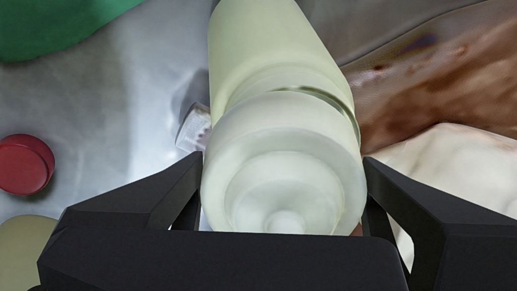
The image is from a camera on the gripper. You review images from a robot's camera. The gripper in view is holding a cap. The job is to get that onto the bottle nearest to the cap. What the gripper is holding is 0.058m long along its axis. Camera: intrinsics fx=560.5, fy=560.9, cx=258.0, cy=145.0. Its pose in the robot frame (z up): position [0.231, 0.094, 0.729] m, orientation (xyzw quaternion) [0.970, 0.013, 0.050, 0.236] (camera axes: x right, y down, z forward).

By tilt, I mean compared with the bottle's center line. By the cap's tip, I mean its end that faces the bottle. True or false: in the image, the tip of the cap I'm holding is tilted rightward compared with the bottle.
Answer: True
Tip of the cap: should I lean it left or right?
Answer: Left.
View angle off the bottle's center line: 29 deg
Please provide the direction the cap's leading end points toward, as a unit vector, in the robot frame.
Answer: [0.10, 0.06, -0.99]
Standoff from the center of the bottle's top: 5.2 mm
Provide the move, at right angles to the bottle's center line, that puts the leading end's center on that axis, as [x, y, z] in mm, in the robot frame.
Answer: [4.8, 1.5, 0.0]
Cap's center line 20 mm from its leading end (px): [283, 193]
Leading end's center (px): [281, 160]
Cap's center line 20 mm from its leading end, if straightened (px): [289, 190]
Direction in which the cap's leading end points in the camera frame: [0.01, -0.51, 0.86]
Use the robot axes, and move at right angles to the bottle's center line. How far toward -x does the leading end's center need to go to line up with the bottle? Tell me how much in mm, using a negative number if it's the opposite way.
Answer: -4.8
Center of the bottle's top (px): [293, 149]
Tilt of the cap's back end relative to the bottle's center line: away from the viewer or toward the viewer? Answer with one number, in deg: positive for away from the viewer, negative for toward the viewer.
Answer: 1
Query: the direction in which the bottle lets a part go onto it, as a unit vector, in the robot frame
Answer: [0.00, 0.00, -1.00]
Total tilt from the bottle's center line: 7 deg
